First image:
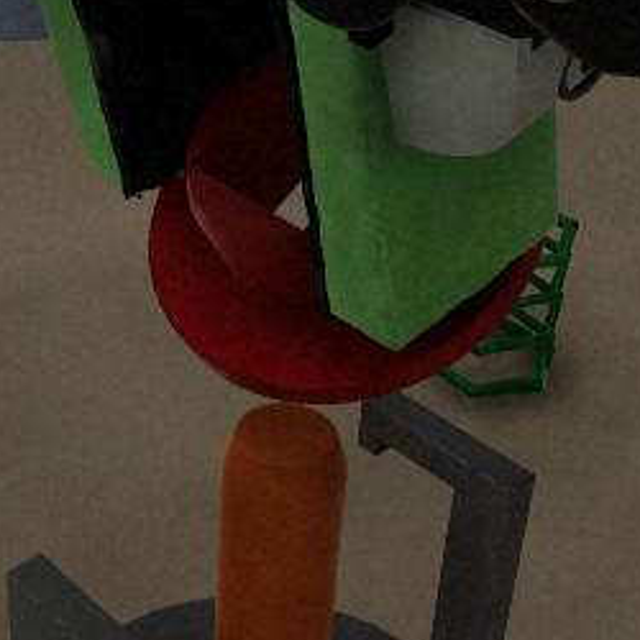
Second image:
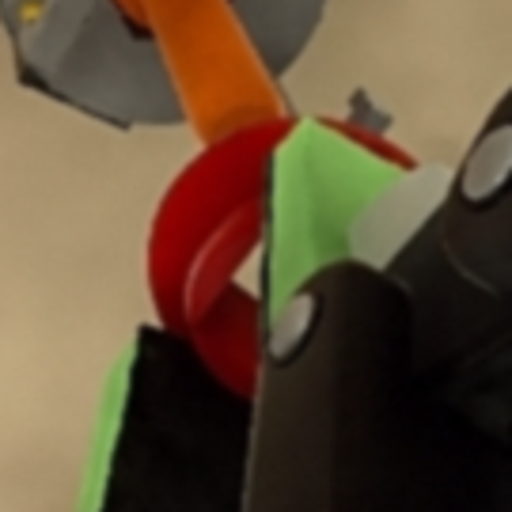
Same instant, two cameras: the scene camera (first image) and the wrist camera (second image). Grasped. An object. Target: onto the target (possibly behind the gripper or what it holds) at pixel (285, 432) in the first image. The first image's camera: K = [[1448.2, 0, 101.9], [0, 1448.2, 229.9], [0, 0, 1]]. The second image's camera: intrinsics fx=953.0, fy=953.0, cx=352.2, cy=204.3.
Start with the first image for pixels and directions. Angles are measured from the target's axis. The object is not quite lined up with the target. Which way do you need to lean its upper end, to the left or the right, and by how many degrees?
To the right, 20°
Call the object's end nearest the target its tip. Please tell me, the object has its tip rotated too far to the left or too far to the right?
Too far to the right.
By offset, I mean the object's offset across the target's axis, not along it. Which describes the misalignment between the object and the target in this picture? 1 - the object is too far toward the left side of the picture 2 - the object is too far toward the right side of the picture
2
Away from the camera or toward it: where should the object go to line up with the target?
Toward it
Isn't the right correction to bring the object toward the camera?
Yes
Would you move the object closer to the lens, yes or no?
Yes
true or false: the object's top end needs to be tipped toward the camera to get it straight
false
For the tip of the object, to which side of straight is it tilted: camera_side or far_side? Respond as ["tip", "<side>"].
["tip", "far_side"]
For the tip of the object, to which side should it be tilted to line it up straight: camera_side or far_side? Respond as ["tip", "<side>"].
["tip", "camera_side"]
